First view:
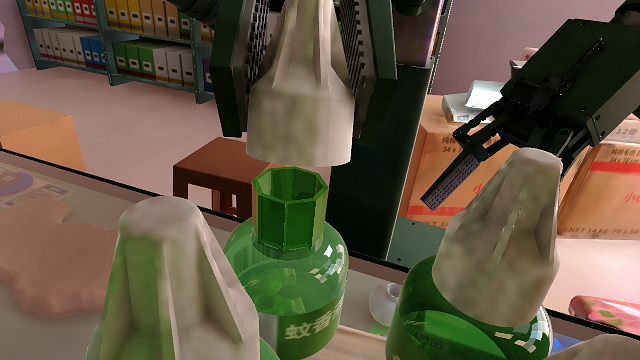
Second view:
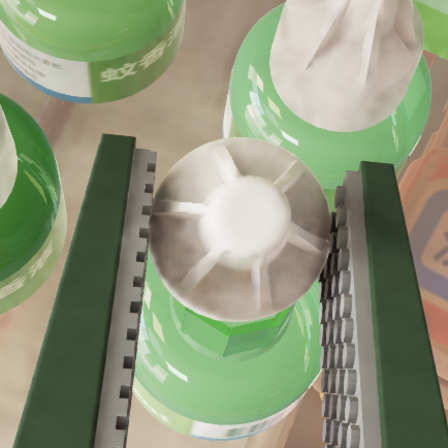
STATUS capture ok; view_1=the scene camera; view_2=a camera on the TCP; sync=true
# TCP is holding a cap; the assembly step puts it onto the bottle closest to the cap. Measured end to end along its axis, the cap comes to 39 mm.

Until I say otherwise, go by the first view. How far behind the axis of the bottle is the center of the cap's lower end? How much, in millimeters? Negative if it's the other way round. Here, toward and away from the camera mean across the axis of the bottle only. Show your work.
The first view: lower end at (298, 155), bottle at (290, 183)
The second view: lower end at (236, 234), bottle at (240, 271)
Let g be the gap along the axis, d the offset away from the first view's camera, and s the offset to the right in the first view
s ≈ 1.7 mm
In the first view it looks 7.4 mm out along the axis: 0.87 g + 0.5 d - 0.01 s = 7.4
In the second view it looks 5.4 mm out along the axis: 0.28 g - 0.94 d - 0.18 s = 5.4
Solving: g = 10.3 mm, d = -3.0 mm
Final answer: -3.0

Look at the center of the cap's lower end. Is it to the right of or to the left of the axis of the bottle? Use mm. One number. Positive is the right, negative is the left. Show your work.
Lower end at (298, 155), bottle at (290, 183)
Gap along the axis ≈ 10.3 mm
Pushed straight on, it lands at (296, 189)
Its miss has a component of 6.2 px to the right
Scale that way ≈ 3.59 px/mm
Offset = 6.2 / 3.59 = 1.7 mm
Final answer: 1.7

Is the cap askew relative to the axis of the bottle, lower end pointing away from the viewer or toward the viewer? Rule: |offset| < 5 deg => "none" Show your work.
If it were straight, the cap would be seen about 65° from end-on
It's seen about 79° from end-on
Its top leans 79 - 65 = 14° away from the viewer, so its lower end points toward the viewer
Final answer: toward

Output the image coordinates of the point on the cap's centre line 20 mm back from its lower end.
(304, 76)

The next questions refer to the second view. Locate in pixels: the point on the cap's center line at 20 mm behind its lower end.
(242, 226)

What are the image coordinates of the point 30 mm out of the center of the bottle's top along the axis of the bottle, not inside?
(257, 214)

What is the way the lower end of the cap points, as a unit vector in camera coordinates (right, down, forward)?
[-0.12, 0.10, 0.99]

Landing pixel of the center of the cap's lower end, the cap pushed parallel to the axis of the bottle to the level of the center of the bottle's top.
(231, 253)
